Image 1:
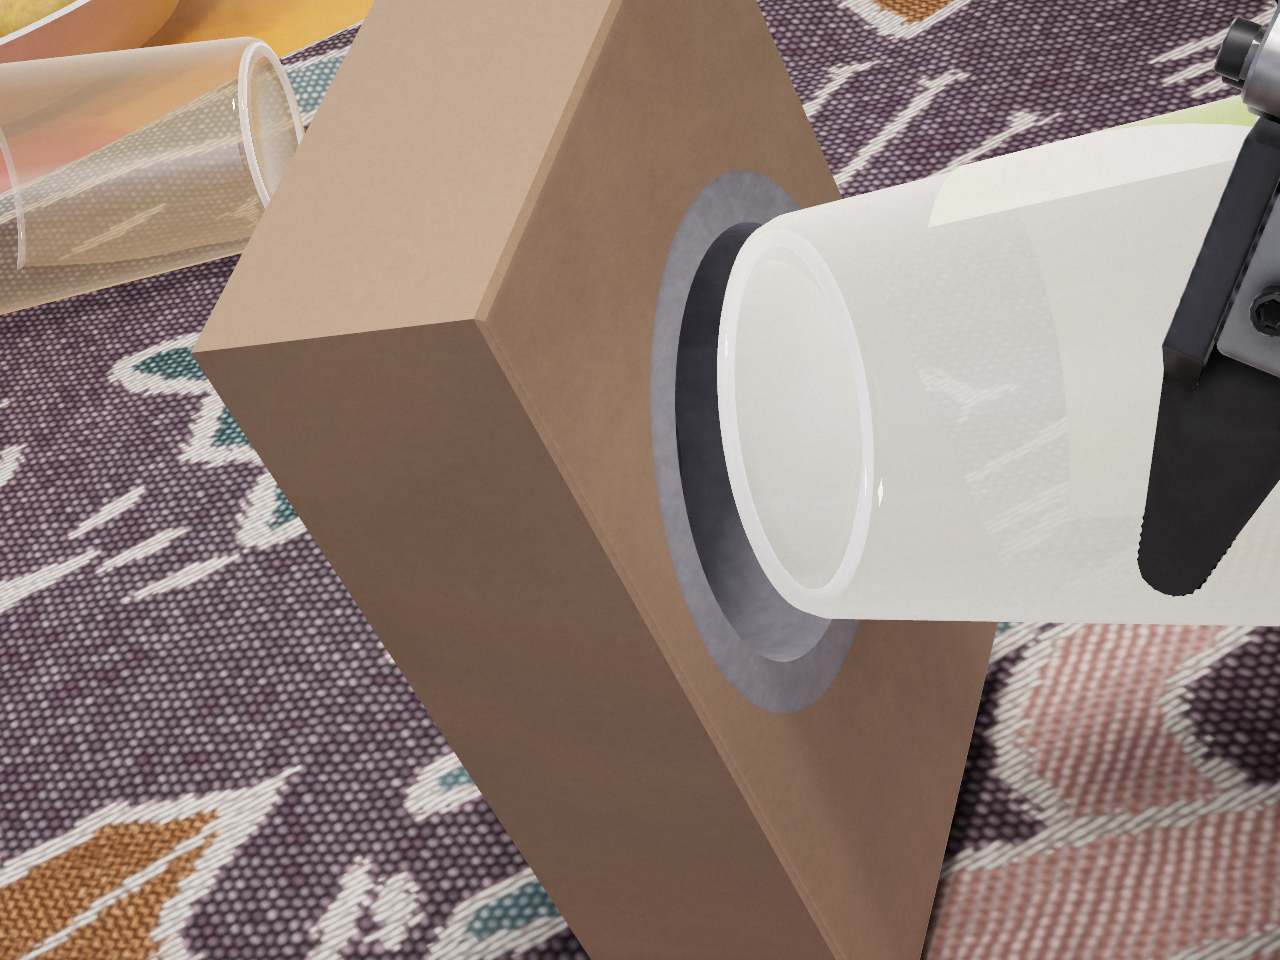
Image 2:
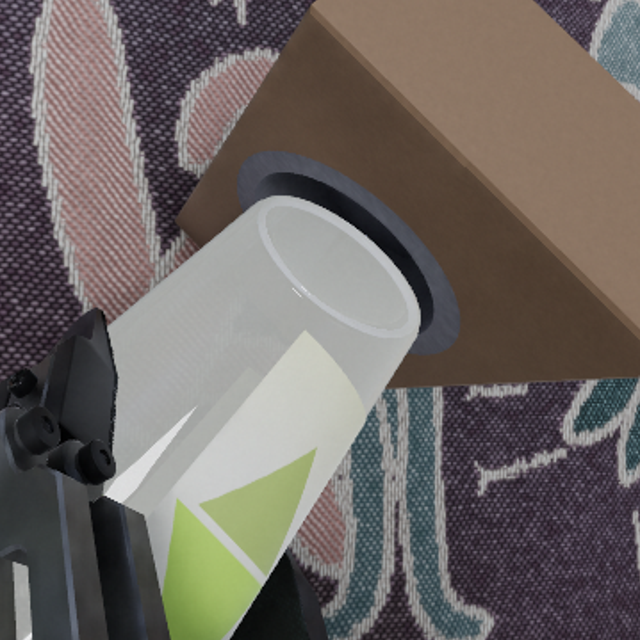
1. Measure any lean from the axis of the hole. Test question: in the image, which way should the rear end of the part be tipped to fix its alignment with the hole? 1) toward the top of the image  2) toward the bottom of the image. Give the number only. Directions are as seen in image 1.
2
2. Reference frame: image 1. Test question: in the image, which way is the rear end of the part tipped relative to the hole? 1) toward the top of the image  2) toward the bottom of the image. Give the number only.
1
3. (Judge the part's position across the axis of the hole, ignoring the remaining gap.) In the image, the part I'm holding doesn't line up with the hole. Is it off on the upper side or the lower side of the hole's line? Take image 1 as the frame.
upper
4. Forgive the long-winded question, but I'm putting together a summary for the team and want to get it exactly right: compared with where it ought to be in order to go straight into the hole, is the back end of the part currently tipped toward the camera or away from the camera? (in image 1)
Away
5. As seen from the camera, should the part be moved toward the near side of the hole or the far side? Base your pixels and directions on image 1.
far
